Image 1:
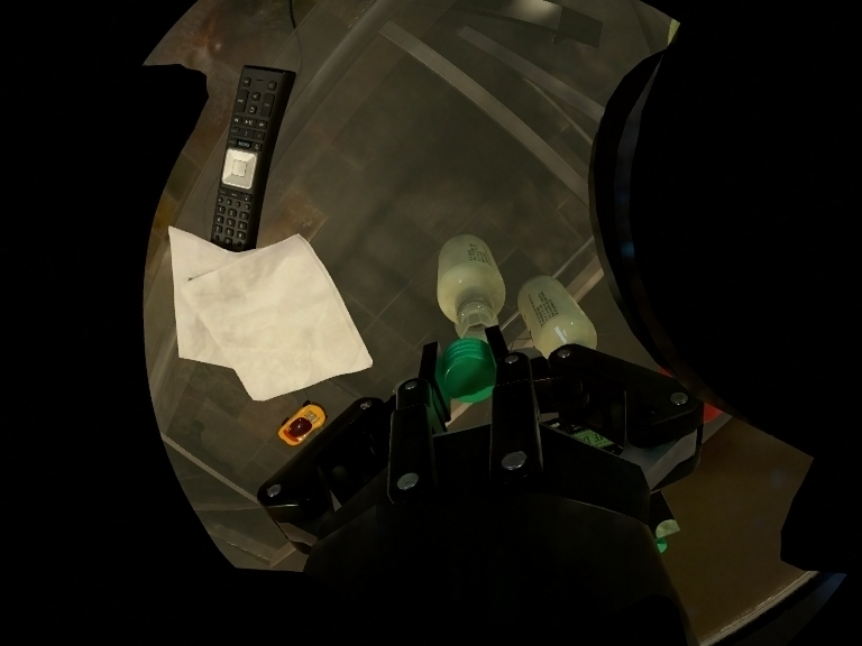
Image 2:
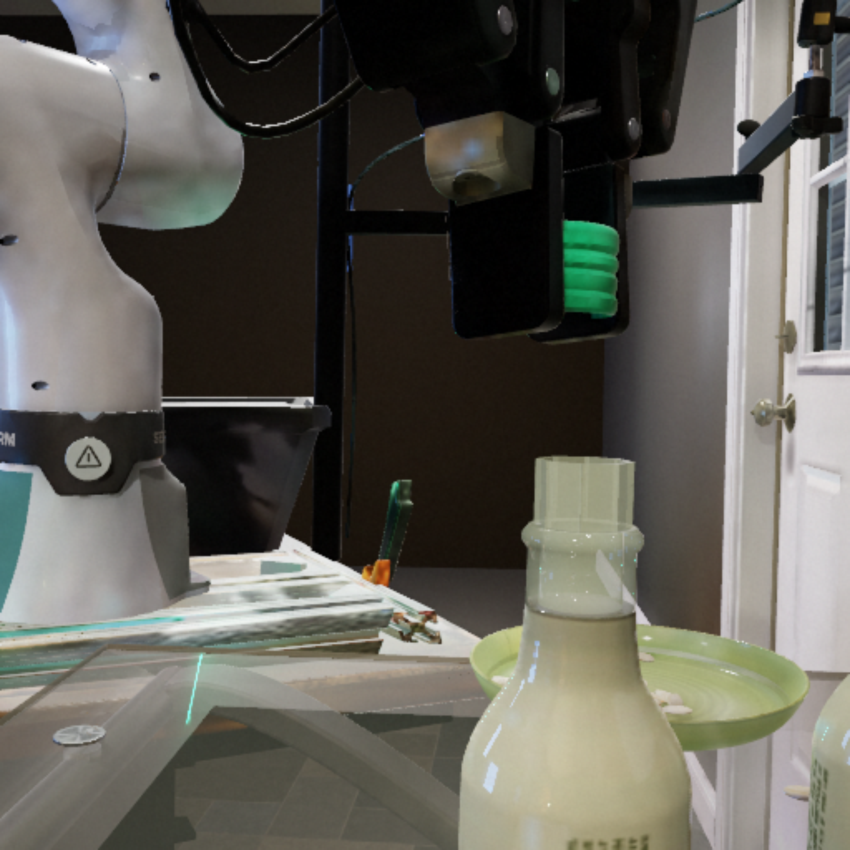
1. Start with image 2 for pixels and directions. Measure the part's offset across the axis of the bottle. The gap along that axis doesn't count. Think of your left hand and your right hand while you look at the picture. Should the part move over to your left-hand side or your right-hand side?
It should move over to the right-hand side.

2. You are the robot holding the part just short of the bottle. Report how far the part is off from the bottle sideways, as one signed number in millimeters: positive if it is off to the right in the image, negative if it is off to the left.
-7.4 mm

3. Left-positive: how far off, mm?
7.4 mm

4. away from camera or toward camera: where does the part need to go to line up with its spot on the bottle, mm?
away from camera, 3.1 mm

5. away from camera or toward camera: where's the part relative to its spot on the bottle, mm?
toward camera, 3.1 mm

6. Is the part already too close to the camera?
Yes
